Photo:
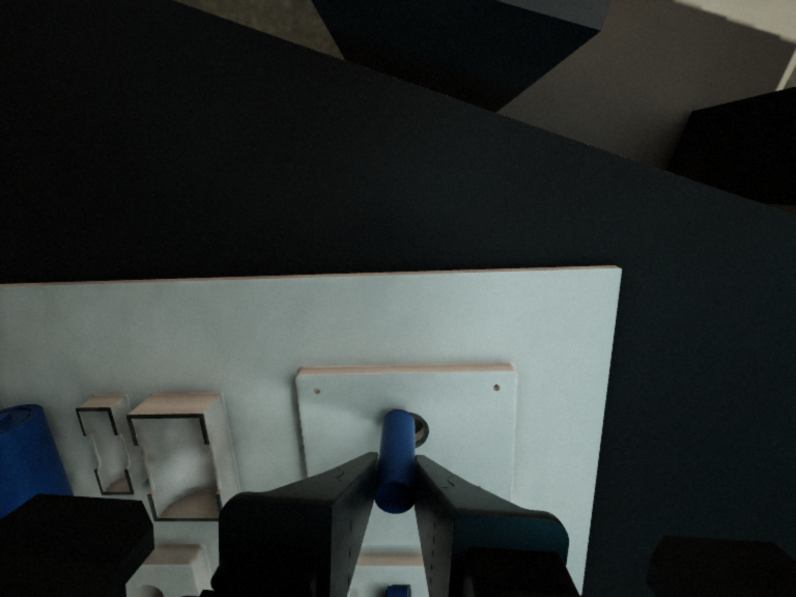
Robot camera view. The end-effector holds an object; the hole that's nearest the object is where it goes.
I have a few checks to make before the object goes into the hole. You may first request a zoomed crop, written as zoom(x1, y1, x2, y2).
zoom(330, 370, 490, 530)
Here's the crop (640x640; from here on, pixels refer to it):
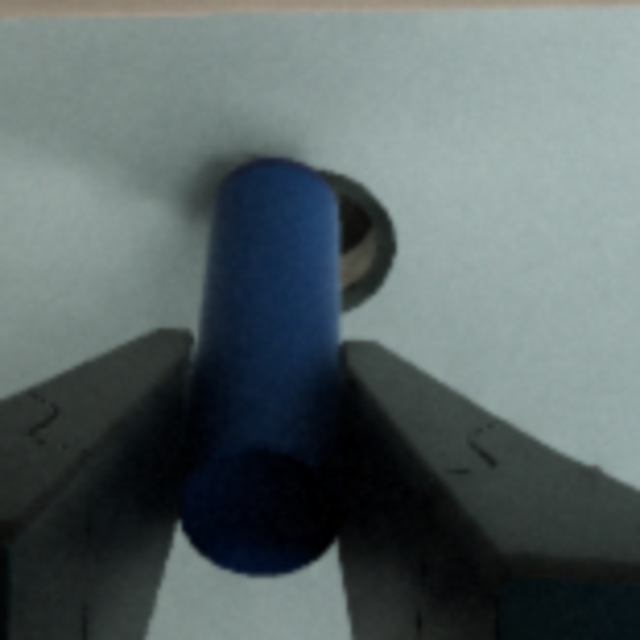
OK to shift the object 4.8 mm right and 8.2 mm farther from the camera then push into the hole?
Yes. It's already straight, so go ahead.
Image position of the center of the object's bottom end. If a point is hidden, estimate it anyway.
(275, 211)
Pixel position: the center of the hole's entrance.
(311, 243)
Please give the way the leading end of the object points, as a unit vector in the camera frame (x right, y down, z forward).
[0.03, -0.29, 0.96]
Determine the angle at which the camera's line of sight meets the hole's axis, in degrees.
35
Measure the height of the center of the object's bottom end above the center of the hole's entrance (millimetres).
5.3
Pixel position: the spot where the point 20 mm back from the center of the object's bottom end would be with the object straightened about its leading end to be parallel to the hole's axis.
(269, 314)
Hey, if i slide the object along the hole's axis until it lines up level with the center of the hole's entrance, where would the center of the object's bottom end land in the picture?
(276, 186)
